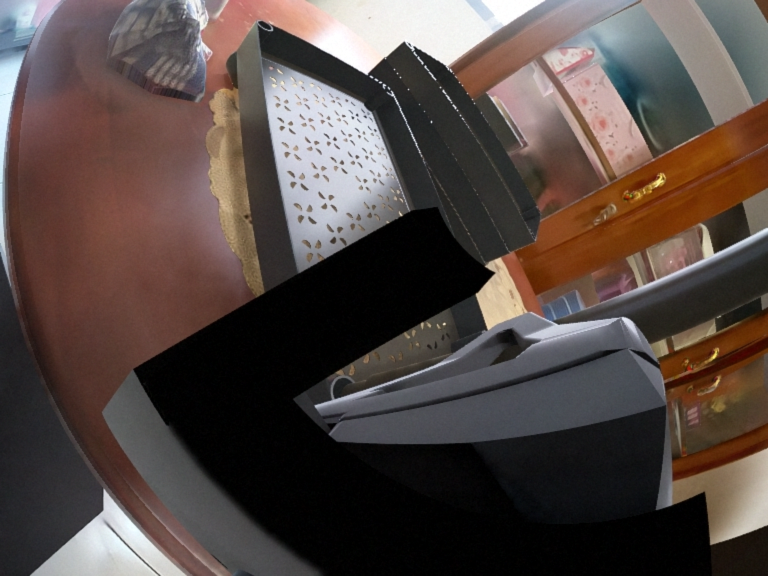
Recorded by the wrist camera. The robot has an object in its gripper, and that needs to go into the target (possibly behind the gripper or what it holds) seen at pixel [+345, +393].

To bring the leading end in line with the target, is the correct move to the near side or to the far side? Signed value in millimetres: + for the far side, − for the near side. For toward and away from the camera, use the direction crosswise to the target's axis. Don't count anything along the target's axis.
-2.1

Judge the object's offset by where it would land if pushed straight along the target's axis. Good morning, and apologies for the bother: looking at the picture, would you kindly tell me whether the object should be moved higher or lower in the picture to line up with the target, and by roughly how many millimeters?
Higher, by 2.9 mm

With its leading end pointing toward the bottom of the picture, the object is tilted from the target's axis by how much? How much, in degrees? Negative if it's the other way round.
0

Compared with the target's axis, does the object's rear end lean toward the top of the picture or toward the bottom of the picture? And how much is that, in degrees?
0°

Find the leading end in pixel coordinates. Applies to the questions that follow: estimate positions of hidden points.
(351, 397)

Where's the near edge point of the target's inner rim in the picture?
(333, 395)

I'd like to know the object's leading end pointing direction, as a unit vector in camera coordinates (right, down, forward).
[-0.72, 0.35, 0.60]

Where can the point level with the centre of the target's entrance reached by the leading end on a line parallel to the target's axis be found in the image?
(349, 398)

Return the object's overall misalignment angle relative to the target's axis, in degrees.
1°
